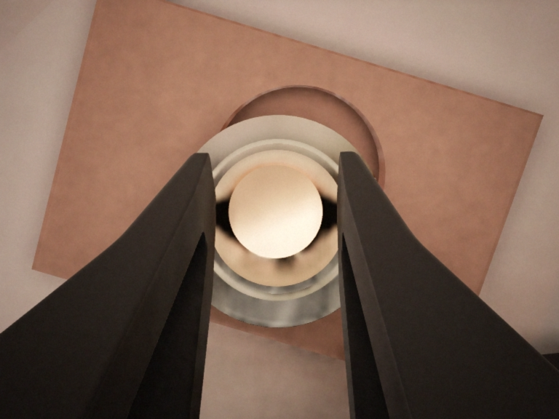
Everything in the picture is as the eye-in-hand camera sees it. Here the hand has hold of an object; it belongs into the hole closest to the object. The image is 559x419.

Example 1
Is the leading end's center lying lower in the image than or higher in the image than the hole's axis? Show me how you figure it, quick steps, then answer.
Leading end at [277, 220], hole at [297, 174]
Gap along the axis ≈ 33.0 mm
Pushed straight in, it lands at [280, 200]
Its miss has a component of 25.8 px down in the image
Scale that way ≈ 3.72 px/mm
Offset = 25.8 / 3.72 = 6.9 mm
So: Lower
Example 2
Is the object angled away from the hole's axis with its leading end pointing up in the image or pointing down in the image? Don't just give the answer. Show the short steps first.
Leading end at [277, 220]
20 mm back along its center line: [275, 211]
If it were straight, that would be at [274, 238]
The difference has a component of 26.5 px up in the image
At about 5.35 px/mm, that's 26.5 / 5.35 = 5.0 mm
Its back end leans asin(5.0 / 20) = 14° that way, so its leading end points down in the image
So: Down
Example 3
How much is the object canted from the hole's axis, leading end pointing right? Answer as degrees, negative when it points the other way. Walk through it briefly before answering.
Leading end at [277, 220]
20 mm back along its center line: [275, 211]
If it were straight, that would be at [274, 238]
The difference has a component of 0.5 px right
At about 5.43 px/mm, that's 0.5 / 5.43 = 0.1 mm
Its back end leans asin(0.1 / 20) = 0° that way
So: 0
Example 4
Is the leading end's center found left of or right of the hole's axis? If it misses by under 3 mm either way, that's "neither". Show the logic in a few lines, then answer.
Leading end at [277, 220], hole at [297, 174]
Gap along the axis ≈ 33.0 mm
Pushed straight in, it lands at [280, 200]
Its miss has a component of 16.2 px left
Scale that way ≈ 3.74 px/mm
Offset = 16.2 / 3.74 = 4.3 mm
So: Left
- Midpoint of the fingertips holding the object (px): [275, 176]
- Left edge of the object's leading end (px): [172, 219]
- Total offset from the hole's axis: 8.2 mm
